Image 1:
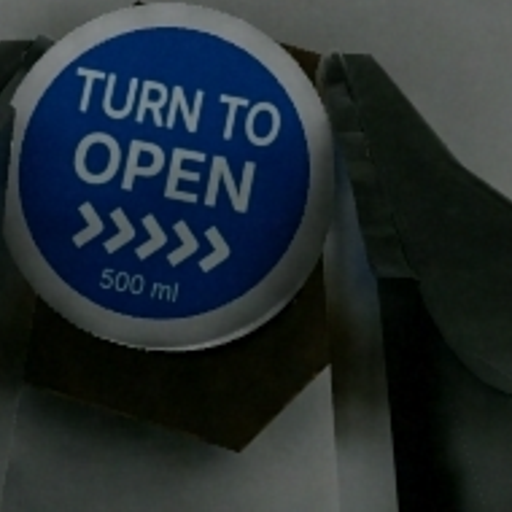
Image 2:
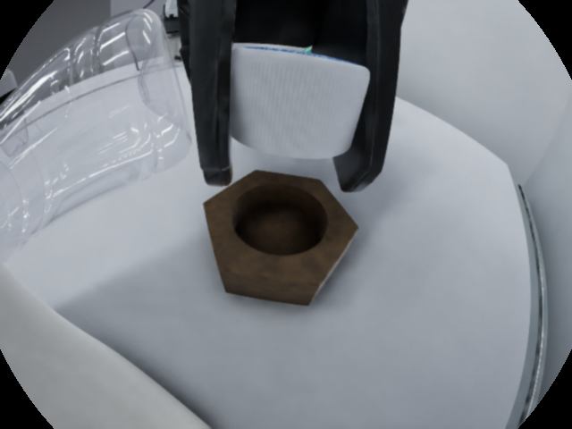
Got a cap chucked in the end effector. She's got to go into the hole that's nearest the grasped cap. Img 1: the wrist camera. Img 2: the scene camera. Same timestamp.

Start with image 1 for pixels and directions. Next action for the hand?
It's lined up and straight, so slide it straight in.
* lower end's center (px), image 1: x=177, y=190
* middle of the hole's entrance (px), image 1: x=186, y=217
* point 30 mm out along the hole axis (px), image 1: x=176, y=185
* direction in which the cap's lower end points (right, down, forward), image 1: [0.02, 0.25, 0.97]
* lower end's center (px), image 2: x=290, y=128
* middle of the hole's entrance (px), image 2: x=280, y=214
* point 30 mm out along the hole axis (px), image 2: x=291, y=126
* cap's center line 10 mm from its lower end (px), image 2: x=296, y=88
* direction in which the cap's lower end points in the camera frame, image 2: [-0.13, 0.71, 0.70]
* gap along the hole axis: 29.4 mm
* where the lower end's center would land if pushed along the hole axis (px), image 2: x=279, y=213
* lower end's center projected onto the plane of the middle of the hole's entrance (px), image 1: x=187, y=220

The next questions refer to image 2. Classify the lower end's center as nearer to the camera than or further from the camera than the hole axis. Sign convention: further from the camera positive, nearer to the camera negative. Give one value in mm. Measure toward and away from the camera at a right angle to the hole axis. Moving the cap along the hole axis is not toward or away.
0.4
